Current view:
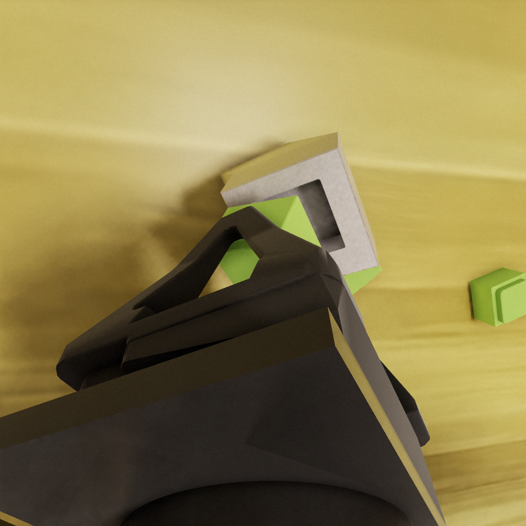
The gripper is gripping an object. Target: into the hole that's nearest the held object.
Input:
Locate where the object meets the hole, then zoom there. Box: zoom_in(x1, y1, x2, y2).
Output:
zoom_in(200, 90, 420, 310)
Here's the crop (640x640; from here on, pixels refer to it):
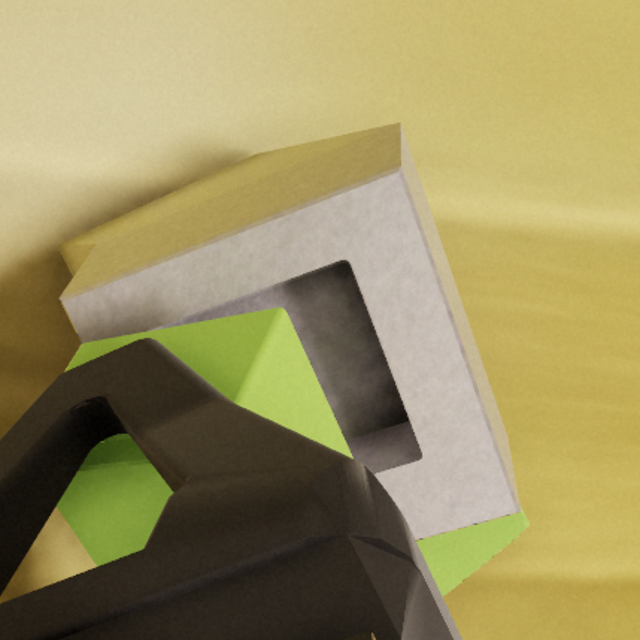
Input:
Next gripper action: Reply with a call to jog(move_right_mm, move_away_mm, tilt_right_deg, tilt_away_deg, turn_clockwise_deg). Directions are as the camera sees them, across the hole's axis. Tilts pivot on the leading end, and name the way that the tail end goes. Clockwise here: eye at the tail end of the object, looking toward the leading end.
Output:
jog(7.1, 2.8, 8, -18, -2)
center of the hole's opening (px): (280, 398)
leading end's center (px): (224, 416)
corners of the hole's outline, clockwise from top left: (133, 336), (347, 257), (424, 458), (221, 519)
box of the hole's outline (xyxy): [133, 257, 424, 519]
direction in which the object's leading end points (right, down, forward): [0.34, -0.70, 0.63]
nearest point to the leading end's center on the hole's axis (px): (270, 446)
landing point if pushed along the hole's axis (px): (237, 370)
